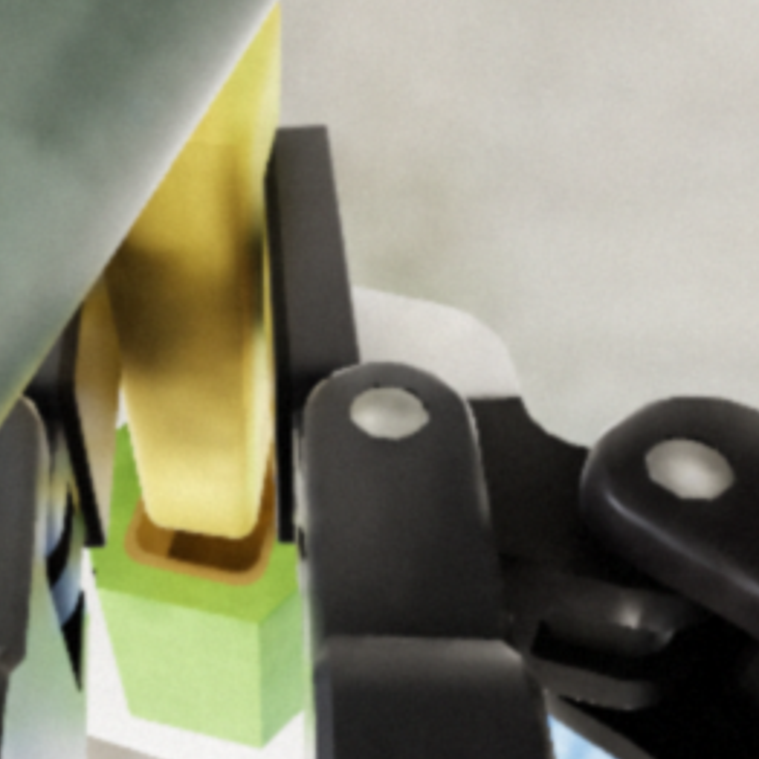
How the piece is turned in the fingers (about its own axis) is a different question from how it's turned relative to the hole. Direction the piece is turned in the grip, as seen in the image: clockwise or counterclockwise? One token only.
clockwise

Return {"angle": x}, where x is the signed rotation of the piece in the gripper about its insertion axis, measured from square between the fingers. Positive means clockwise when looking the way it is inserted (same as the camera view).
{"angle": 11}

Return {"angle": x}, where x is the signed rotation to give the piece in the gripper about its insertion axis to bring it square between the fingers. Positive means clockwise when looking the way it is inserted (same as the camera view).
{"angle": -11}

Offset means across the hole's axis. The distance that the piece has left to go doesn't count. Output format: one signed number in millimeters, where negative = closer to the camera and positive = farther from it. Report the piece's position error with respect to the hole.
3.1

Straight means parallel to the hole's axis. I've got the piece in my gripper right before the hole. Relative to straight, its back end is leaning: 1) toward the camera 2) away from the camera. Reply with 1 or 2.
1

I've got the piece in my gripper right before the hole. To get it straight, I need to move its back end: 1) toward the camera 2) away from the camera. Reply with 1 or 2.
2

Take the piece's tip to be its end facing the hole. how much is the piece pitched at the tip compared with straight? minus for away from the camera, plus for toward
-7°

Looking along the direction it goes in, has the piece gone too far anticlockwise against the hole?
Yes

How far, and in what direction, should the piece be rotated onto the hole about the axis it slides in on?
5 degrees clockwise
